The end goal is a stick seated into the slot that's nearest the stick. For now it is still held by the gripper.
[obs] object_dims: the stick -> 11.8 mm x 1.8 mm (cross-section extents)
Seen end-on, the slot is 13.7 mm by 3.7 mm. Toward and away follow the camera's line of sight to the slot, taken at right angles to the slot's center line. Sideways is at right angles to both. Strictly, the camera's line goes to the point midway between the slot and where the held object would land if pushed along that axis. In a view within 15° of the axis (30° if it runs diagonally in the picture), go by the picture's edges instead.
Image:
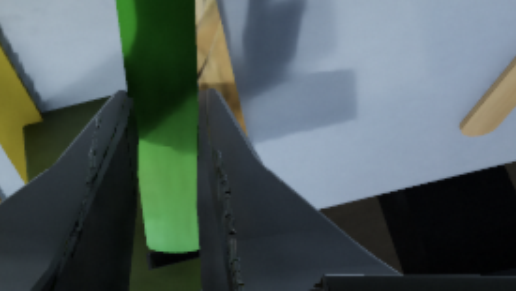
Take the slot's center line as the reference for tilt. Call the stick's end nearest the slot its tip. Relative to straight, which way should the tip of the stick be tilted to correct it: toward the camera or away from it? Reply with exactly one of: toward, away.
toward
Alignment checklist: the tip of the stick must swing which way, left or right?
right
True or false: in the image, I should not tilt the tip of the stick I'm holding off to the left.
True
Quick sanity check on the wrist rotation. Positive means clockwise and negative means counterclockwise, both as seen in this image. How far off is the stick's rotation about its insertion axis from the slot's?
11°
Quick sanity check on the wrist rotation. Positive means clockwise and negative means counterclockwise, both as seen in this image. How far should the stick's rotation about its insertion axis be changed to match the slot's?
-11°
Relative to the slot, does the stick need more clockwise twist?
No.
